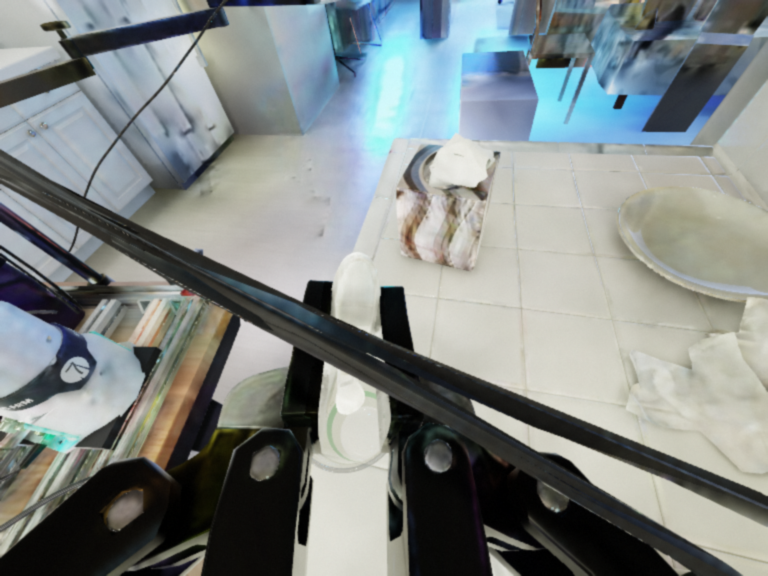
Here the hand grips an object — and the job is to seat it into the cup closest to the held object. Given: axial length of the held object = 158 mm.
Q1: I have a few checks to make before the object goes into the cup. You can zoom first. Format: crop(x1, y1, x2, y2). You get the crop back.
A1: crop(240, 270, 530, 560)
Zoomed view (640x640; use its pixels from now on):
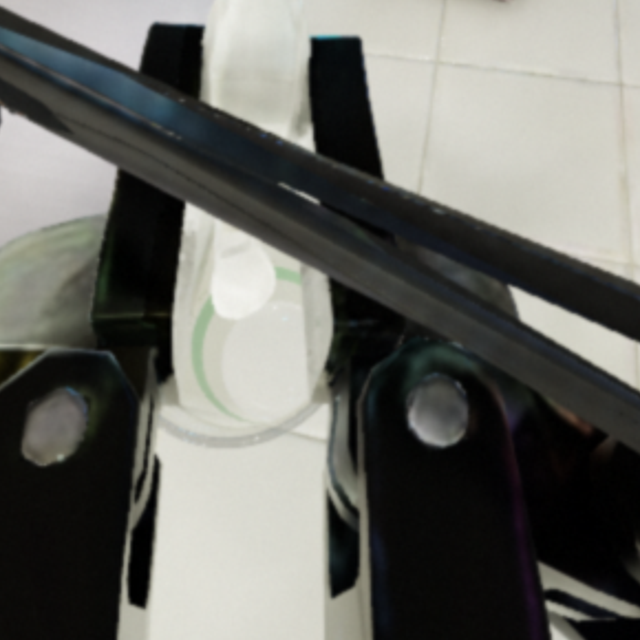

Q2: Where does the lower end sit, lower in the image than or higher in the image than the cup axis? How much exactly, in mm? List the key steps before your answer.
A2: Lower end at (231, 316), cup at (235, 298)
Gap along the axis ≈ 49.6 mm
Pushed straight in, it lands at (258, 353)
Its miss has a component of 55.0 px down in the image
Scale that way ≈ 2.93 px/mm
Offset = 55.0 / 2.93 = 18.8 mm
So: 18.8 mm lower

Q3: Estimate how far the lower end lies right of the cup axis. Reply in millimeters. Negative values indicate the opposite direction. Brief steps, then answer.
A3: Lower end at (231, 316), cup at (235, 298)
Gap along the axis ≈ 49.6 mm
Pushed straight in, it lands at (258, 353)
Its miss has a component of 26.1 px right
Scale that way ≈ 2.73 px/mm
Offset = 26.1 / 2.73 = 9.6 mm
So: 9.6

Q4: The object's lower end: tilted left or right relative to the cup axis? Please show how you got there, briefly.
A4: Lower end at (231, 316)
50 mm back along its center line: (235, 268)
If it were straight, that would be at (189, 261)
The difference has a component of 45.6 px right
At about 4.23 px/mm, that's 45.6 / 4.23 = 10.8 mm
Its upper end leans asin(10.8 / 50) = 12° that way, so its lower end points left
So: Left

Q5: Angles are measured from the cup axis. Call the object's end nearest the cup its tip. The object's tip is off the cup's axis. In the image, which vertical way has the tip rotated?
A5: Up

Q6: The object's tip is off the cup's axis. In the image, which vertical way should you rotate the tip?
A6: Down

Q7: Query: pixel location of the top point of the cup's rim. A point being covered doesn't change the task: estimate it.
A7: (243, 185)

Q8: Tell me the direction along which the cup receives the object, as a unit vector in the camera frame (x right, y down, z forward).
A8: [0.09, 0.59, 0.80]

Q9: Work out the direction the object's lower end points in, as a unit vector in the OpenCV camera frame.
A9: [-0.13, 0.56, 0.82]
